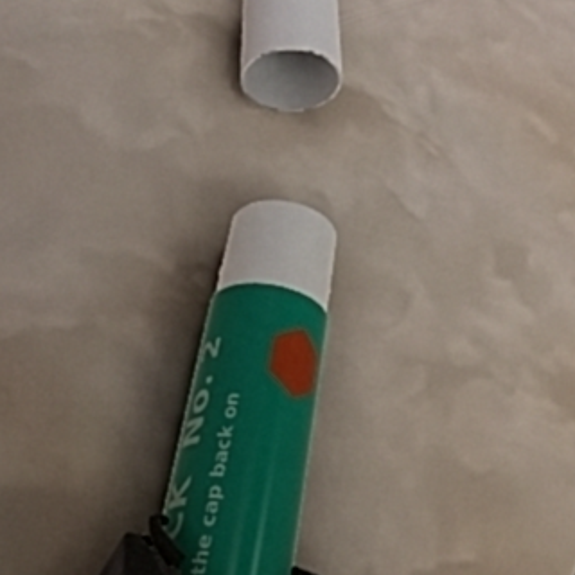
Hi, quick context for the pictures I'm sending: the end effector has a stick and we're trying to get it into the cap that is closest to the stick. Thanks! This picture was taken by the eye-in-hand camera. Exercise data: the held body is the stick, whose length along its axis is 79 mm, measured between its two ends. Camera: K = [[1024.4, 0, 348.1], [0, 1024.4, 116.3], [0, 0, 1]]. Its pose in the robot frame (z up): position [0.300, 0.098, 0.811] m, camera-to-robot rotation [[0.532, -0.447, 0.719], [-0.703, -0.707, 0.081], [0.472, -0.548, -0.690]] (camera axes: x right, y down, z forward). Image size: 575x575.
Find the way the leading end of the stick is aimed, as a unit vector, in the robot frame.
[0.86, 0.52, 0.04]
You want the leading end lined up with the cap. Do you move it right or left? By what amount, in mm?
2 mm right
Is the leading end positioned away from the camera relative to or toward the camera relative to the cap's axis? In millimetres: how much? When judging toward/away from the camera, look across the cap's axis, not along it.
2 mm toward
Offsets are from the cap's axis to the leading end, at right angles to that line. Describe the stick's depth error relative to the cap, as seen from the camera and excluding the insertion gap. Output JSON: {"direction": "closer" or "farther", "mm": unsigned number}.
{"direction": "closer", "mm": 2}
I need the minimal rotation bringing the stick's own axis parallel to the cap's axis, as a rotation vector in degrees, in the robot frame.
[-2, 2, 9]
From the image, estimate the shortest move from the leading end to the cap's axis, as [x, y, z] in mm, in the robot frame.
[1.6, -1.9, -1.6]
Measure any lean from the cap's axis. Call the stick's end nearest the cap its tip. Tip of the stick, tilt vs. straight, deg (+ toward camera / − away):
-2°
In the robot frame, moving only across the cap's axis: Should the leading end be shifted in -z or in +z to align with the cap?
-z
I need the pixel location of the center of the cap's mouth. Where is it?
(291, 80)
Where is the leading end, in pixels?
(284, 229)
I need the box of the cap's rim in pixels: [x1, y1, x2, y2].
[243, 49, 339, 109]
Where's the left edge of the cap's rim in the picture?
(243, 81)
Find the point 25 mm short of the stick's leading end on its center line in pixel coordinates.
(259, 365)
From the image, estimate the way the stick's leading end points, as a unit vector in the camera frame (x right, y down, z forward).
[0.11, -0.77, 0.63]
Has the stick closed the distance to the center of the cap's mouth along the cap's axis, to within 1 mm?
No
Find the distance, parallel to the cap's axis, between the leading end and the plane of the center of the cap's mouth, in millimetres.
34 mm
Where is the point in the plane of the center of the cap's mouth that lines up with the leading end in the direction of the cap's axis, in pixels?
(283, 72)
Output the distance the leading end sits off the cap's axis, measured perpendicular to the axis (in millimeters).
3
